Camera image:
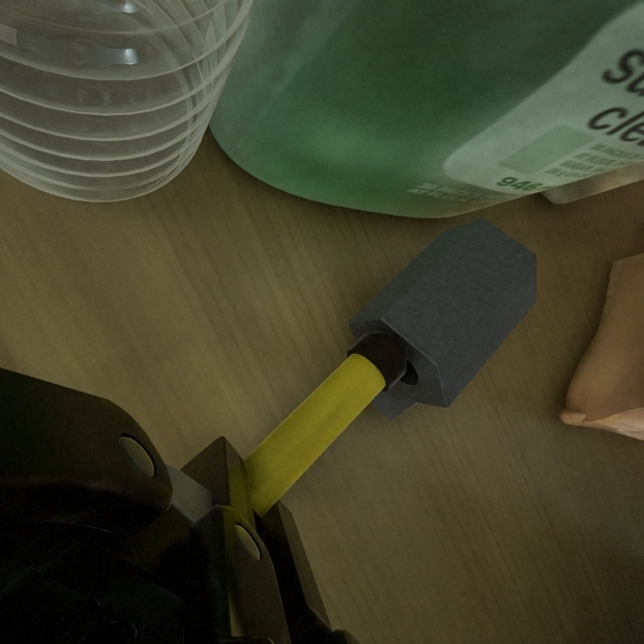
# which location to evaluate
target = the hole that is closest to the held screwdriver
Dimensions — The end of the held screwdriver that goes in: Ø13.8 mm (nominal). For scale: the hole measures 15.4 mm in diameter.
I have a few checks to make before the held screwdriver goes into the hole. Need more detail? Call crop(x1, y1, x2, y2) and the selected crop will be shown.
crop(230, 250, 470, 490)
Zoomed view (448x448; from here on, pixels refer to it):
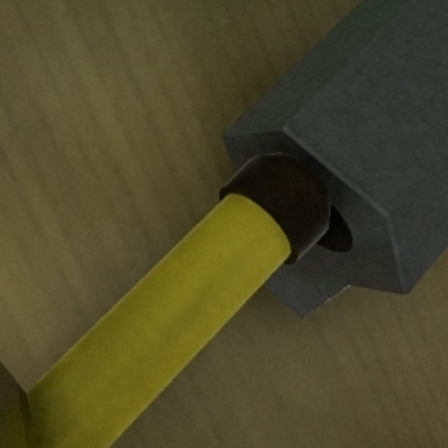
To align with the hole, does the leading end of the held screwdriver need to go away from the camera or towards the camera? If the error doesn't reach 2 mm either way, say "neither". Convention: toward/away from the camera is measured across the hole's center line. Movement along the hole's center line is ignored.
Away
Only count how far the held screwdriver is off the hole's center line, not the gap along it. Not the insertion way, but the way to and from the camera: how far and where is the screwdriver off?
9.1 mm too close to the camera
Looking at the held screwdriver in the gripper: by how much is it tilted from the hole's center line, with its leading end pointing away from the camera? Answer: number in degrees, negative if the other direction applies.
+1
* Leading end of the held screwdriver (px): (301, 181)
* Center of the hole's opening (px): (309, 213)
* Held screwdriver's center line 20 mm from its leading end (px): (201, 283)
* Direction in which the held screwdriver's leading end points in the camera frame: [0.69, -0.62, 0.37]
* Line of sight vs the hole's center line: 67 deg
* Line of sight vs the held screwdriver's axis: 64 deg
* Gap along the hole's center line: 1.3 mm
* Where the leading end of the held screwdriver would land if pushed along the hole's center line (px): (307, 174)
